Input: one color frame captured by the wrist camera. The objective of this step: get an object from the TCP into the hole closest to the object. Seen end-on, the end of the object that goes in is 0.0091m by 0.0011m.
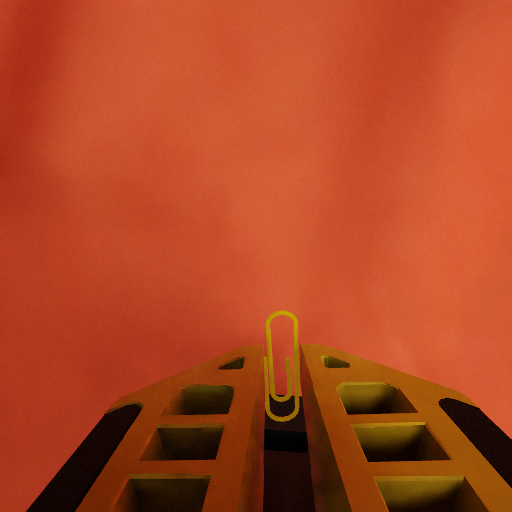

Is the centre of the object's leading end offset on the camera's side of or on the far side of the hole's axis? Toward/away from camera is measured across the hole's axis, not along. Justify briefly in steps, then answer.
Leading end at (282, 420), hole at (284, 440)
Gap along the axis ≈ 12.3 mm
Pushed straight in, it lands at (284, 447)
Its miss has a component of 6.4 px towards the camera
Scale that way ≈ 3.31 px/mm
Offset = 6.4 / 3.31 = 1.9 mm
Answer: camera's side
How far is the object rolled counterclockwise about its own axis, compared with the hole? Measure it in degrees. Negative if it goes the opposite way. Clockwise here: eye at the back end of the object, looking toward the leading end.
9
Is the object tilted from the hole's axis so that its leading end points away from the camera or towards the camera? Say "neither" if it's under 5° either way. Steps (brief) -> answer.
If it were straight, the object would be seen about 34° from end-on
It's seen about 42° from end-on
Its back end leans 42 - 34 = 8° away from the camera, so its leading end points towards the camera
Answer: towards
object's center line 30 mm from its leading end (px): (278, 328)
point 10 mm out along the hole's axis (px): (282, 419)
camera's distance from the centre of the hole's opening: 12.3 cm
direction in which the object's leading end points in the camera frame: [0.07, 0.91, 0.41]
